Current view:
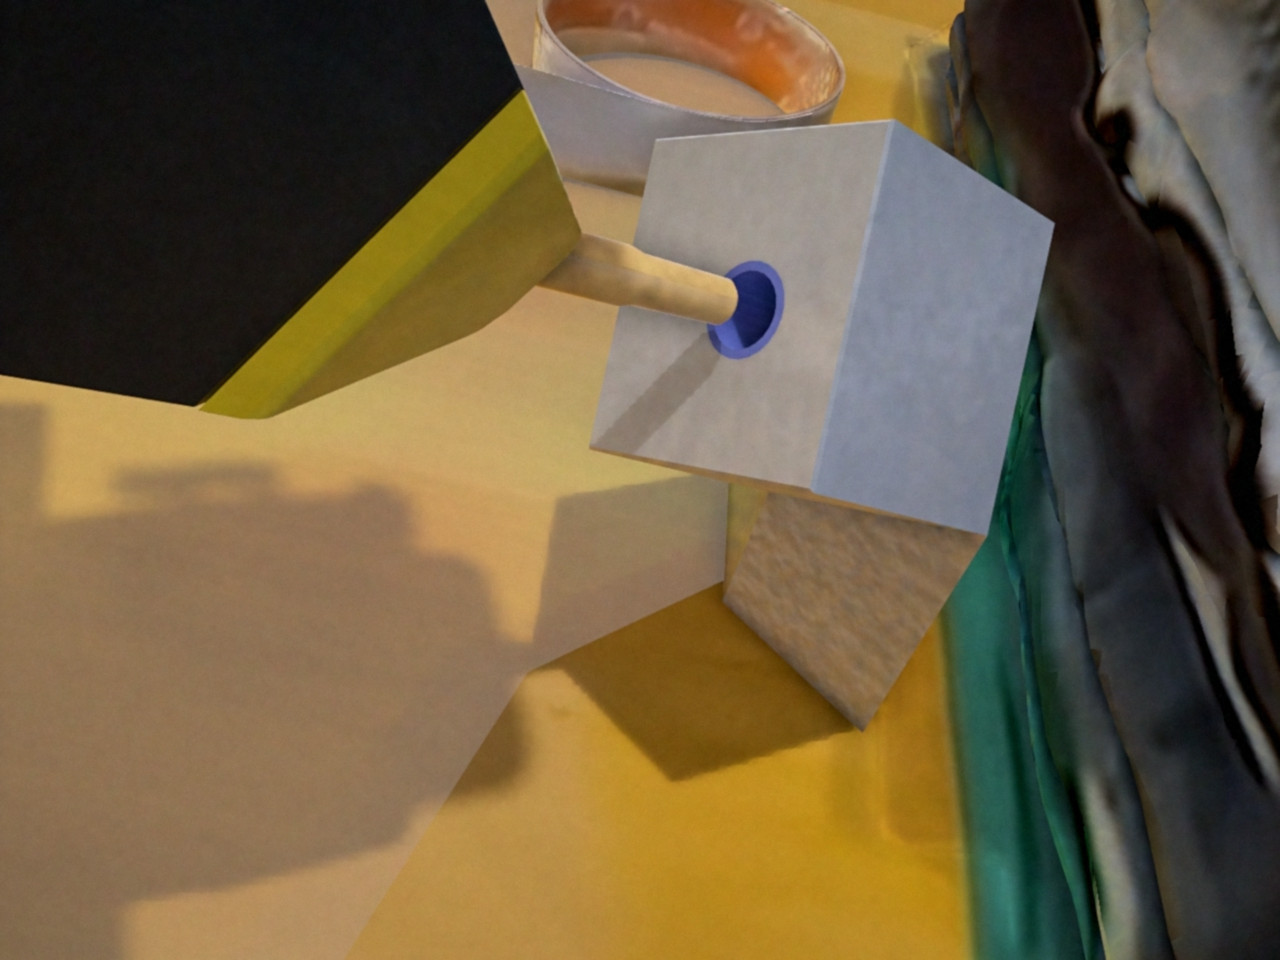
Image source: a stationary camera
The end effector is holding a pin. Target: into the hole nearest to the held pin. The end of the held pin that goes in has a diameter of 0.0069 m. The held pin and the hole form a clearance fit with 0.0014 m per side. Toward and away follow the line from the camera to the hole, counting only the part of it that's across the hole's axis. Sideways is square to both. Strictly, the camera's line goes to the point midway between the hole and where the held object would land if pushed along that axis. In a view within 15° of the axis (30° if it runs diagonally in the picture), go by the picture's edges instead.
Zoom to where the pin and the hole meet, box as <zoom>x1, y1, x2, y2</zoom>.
<zoom>500, 180, 810, 490</zoom>
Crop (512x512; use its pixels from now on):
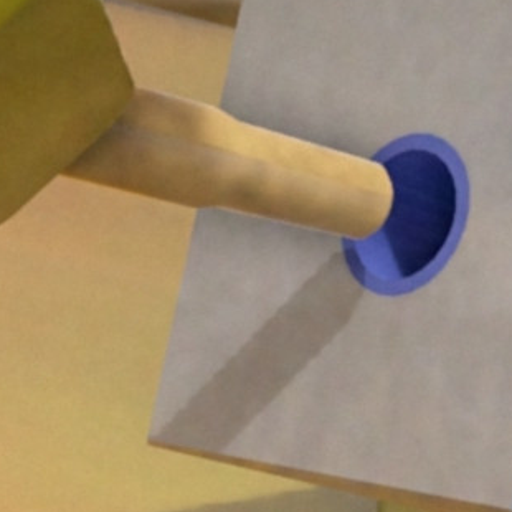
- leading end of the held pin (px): (374, 203)
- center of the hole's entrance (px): (403, 214)
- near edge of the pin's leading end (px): (394, 212)
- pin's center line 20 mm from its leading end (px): (130, 139)
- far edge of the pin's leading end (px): (354, 194)
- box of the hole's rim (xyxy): [353, 149, 456, 280]
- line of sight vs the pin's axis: 57°
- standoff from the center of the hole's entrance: 3.4 mm
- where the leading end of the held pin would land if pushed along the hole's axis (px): (404, 215)
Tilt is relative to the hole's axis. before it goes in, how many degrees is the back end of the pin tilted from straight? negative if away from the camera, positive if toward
-12°
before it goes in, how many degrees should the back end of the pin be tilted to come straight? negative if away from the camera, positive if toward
+12°
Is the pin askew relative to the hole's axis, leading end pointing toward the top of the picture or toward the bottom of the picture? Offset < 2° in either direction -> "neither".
up
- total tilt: 13°
